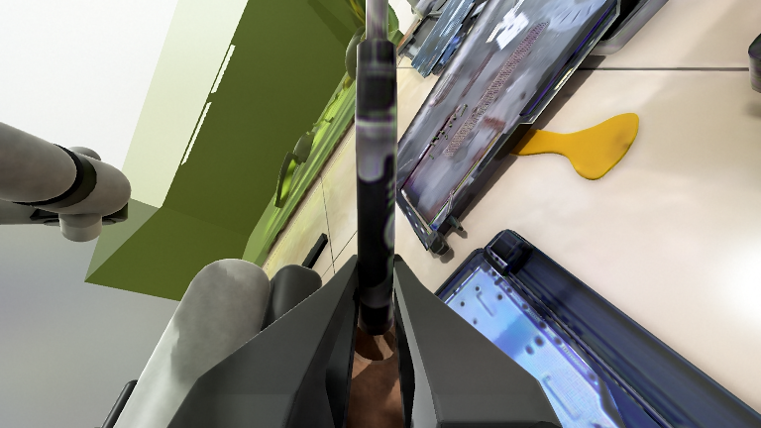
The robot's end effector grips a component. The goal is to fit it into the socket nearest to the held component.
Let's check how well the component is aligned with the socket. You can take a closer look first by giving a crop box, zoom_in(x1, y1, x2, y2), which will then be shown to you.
zoom_in(280, 210, 470, 400)
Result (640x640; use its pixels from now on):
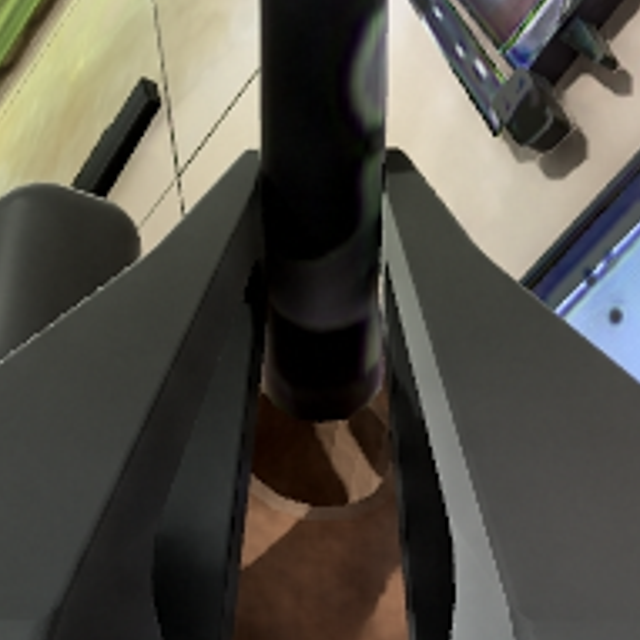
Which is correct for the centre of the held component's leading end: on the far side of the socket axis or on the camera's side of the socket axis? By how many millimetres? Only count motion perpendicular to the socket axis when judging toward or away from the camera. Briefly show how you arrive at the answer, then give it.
Leading end at (322, 376), socket at (315, 439)
Gap along the axis ≈ 8.2 mm
Pushed straight in, it lands at (313, 419)
Its miss has a component of 18.4 px away from the camera
Scale that way ≈ 5.02 px/mm
Offset = 18.4 / 5.02 = 3.7 mm
=> 3.7 mm to the far side
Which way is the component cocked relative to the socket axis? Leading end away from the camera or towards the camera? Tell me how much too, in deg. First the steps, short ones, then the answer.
If it were straight, the component would be seen about 50° from end-on
It's seen about 41° from end-on
Its back end leans 50 - 41 = 9° towards the camera, so its leading end points away from the camera
=> 9° away
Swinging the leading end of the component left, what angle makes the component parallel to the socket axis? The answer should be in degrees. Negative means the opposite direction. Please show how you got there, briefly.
Leading end at (322, 376)
50 mm back along its center line: (322, 90)
If it were straight, that would be at (383, 72)
The difference has a component of 54.1 px left
At about 7.7 px/mm, that's 54.1 / 7.7 = 7.0 mm
Its back end leans asin(7.0 / 50) = 8° that way, so its leading end points right
=> 8
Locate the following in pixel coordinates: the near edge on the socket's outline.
(302, 504)
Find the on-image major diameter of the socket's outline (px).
157
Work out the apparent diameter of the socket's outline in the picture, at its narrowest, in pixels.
121
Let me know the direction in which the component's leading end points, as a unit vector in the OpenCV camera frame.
[-0.01, 0.91, 0.42]
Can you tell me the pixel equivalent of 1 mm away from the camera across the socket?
5.2
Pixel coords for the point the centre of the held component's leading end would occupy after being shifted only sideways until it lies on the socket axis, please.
(324, 394)
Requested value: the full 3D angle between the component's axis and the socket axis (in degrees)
12
